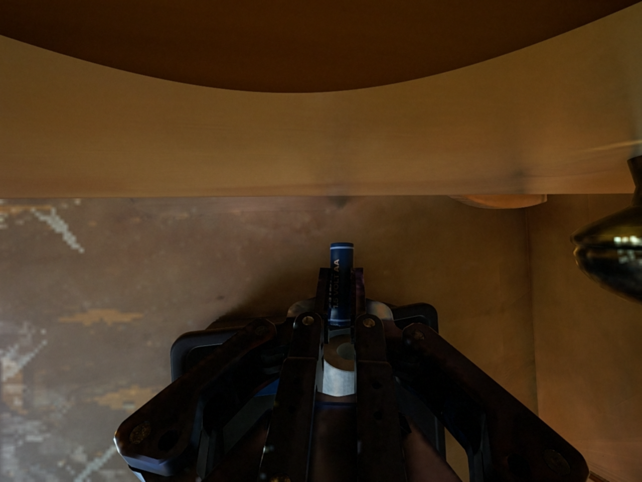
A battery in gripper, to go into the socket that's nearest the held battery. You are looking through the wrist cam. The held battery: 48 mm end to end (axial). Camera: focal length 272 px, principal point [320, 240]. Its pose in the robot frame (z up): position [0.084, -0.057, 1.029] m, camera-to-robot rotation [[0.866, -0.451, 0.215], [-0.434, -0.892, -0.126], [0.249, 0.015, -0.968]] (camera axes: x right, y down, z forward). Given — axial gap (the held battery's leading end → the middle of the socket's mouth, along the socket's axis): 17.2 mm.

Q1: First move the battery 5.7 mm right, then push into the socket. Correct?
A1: Not yet. Swing the battery's back end 20.3 deg towards the camera, pivoting on its leading end. Then make that move, and slide it straight in.

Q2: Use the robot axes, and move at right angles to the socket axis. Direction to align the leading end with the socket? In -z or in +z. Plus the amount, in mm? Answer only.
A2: +z, 1.9 mm

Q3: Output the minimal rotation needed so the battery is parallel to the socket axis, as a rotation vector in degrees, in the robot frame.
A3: [17, -9, 6]

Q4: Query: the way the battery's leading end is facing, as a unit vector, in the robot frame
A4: [-0.48, -0.87, 0.09]

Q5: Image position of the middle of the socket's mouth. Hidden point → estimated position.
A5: [349, 350]

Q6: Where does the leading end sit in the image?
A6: [340, 325]

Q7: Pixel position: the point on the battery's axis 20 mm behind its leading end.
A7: [340, 290]

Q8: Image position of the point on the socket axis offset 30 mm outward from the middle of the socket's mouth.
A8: [350, 306]

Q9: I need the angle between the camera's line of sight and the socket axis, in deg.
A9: 52.5 deg

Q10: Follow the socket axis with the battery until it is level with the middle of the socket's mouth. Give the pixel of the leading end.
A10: [340, 350]

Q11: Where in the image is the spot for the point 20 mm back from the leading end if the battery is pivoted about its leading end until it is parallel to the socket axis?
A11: [340, 294]
